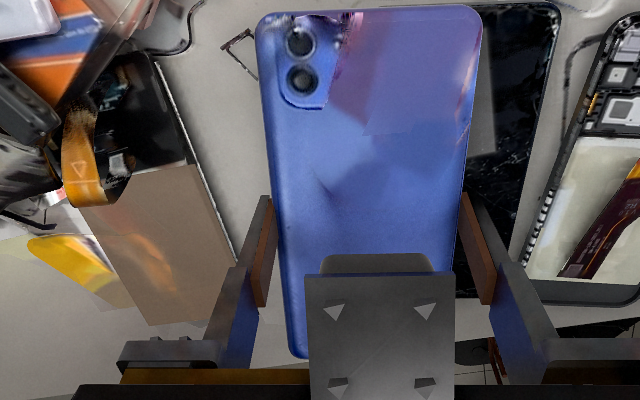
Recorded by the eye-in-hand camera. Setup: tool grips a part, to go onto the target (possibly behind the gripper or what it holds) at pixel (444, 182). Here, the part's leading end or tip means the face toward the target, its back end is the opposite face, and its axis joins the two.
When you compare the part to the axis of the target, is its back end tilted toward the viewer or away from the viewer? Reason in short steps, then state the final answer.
Leading end at x=364, y=213
10 mm back along its center line: x=365, y=226
If it were straight, that would be at x=365, y=228
The difference has a component of 1.3 px toward the viewer
At about 2.0 px/mm, that's 1.3 / 2.0 = 0.6 mm
Its back end leans asin(0.6 / 10) = 3° that way, so its leading end points away from the viewer
Answer: Toward
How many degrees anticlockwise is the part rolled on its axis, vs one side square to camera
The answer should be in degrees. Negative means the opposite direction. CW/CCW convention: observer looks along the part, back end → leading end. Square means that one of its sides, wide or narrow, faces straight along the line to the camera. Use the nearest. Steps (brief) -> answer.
Across its leading end, its midline runs from x=275, y=215 to x=455, y=212
Square to the camera, that would run from x=276, y=220 to x=455, y=206
So it's rolled about 4° clockwise
Answer: -4
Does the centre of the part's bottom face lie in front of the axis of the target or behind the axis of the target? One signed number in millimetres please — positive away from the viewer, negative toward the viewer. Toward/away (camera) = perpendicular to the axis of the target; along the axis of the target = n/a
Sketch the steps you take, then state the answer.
Leading end at x=364, y=213, target at x=444, y=182
Gap along the axis ≈ 31.9 mm
Pushed straight on, it lands at x=361, y=175
Its miss has a component of 25.4 px toward the viewer
Scale that way ≈ 1.76 px/mm
Offset = 25.4 / 1.76 = 14.4 mm
Answer: -14.4
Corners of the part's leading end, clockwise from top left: x=254, y=11, x=481, y=2, x=438, y=348, x=290, y=348
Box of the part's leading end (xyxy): [254, 2, 481, 348]
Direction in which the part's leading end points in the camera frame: [0.04, -0.50, 0.87]
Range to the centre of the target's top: 22.6 cm
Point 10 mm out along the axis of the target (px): x=448, y=193
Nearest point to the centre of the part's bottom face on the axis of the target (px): x=459, y=221
